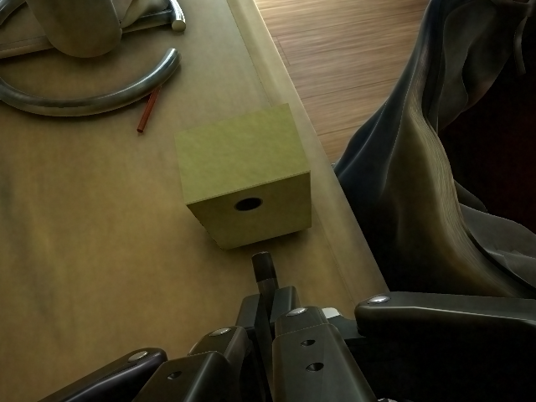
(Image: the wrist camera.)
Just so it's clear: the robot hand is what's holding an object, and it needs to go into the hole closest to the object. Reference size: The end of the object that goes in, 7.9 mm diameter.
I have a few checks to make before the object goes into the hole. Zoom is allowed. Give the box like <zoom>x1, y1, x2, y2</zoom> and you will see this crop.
<zoom>170, 150, 340, 320</zoom>
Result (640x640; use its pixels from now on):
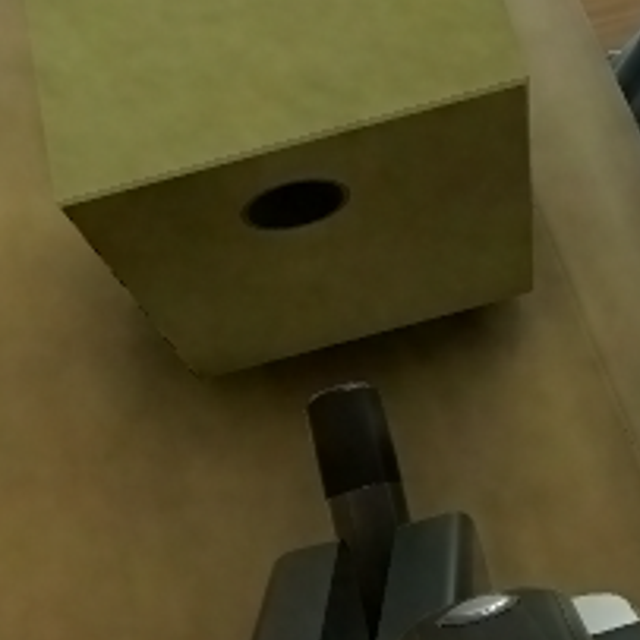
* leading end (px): x=340, y=391
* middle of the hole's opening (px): x=295, y=205
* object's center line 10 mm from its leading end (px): x=363, y=488
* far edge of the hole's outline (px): x=300, y=225
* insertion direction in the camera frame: [-0.23, -0.88, 0.42]
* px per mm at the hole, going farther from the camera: 3.9
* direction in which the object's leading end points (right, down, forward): [-0.24, -0.92, 0.32]
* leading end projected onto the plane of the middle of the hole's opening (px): x=296, y=206
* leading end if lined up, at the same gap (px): x=339, y=390
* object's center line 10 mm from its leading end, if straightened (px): x=363, y=487
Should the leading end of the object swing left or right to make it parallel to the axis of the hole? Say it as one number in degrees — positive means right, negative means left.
0.1
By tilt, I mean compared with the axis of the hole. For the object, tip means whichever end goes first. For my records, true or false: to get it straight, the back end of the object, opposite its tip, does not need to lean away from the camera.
True
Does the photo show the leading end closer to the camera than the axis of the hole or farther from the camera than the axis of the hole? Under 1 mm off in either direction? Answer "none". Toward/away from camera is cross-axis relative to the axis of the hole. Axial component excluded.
none
